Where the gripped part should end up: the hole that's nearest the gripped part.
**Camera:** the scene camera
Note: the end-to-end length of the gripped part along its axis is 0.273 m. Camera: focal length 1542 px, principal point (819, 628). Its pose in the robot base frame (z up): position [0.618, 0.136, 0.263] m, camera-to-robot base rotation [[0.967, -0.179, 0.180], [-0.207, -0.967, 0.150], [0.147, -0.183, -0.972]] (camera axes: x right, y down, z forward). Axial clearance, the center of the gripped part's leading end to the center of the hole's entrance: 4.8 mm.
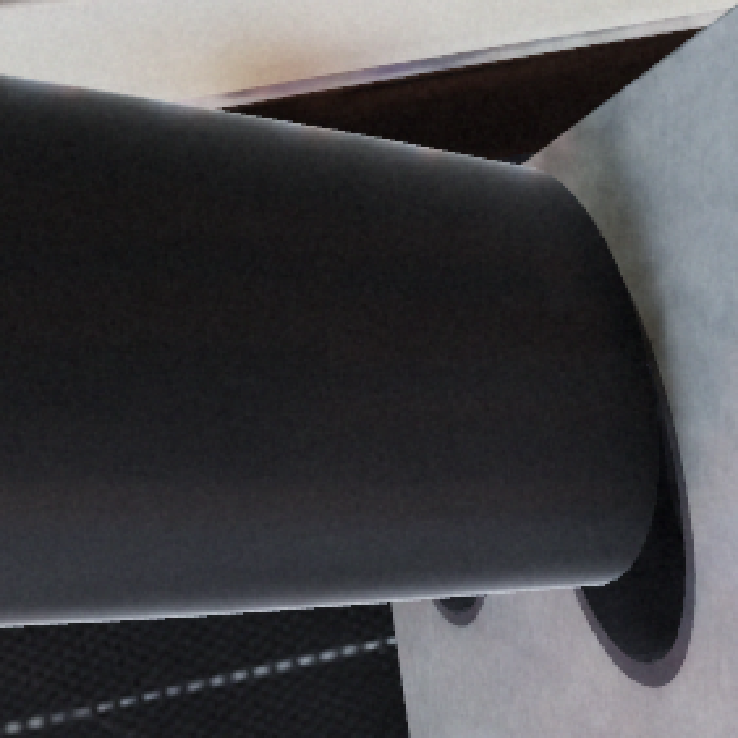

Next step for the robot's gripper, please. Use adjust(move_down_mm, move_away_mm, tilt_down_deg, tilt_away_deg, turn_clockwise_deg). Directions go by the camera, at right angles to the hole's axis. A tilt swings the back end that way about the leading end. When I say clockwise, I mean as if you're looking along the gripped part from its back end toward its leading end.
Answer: adjust(8.4, 2.2, 5, 11, 0)
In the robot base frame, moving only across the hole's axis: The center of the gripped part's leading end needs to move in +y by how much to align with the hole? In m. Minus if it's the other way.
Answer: -0.007
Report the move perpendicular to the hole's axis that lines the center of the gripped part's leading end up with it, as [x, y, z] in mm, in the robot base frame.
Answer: [-1.4, -7.3, -4.5]
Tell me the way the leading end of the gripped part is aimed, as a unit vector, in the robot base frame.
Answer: [0.84, 0.02, -0.54]
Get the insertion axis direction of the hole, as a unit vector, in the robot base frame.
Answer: [0.93, 0.04, -0.36]
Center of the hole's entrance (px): (606, 456)
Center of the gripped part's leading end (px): (564, 378)
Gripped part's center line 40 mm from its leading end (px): (172, 361)
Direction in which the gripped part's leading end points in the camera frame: [0.73, -0.07, 0.68]
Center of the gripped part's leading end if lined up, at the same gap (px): (564, 460)
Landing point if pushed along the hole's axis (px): (607, 376)
